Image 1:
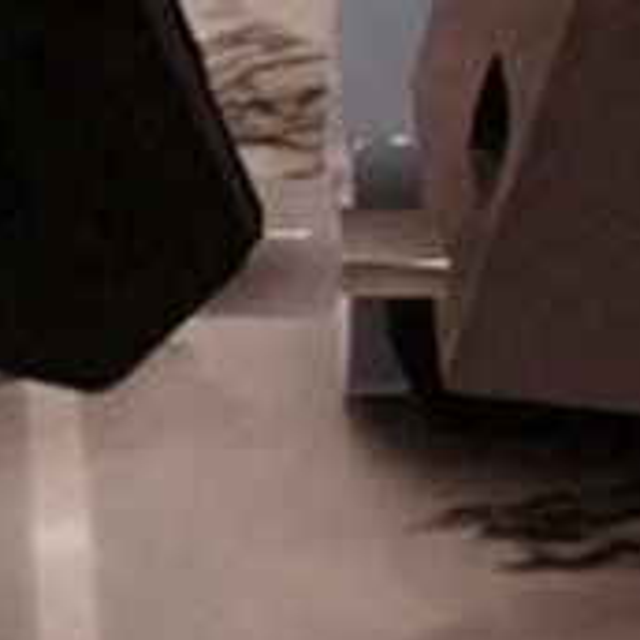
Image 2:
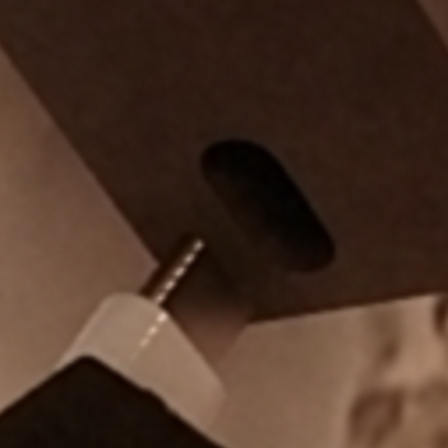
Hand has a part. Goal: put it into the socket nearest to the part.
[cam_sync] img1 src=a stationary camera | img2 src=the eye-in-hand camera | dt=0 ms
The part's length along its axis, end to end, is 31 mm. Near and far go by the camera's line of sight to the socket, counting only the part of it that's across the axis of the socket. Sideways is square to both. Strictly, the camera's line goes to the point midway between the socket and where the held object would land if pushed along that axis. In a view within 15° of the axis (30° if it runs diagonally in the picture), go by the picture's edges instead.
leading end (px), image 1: (442, 252)
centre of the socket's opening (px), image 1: (489, 132)
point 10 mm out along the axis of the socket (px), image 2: (201, 306)
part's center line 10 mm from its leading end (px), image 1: (290, 249)
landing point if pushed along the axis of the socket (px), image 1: (463, 254)
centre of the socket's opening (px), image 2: (267, 207)
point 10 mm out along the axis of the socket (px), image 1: (336, 115)
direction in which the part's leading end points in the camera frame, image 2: [0.50, -0.62, 0.61]
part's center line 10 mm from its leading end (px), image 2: (145, 378)
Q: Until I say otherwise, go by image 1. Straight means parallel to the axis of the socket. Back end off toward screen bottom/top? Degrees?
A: Toward screen bottom, 5°
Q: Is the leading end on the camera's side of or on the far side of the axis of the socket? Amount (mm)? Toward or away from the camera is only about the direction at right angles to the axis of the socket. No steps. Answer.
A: 0 mm
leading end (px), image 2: (217, 274)
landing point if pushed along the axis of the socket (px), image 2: (226, 261)
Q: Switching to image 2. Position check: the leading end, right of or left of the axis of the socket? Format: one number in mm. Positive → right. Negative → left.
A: 0
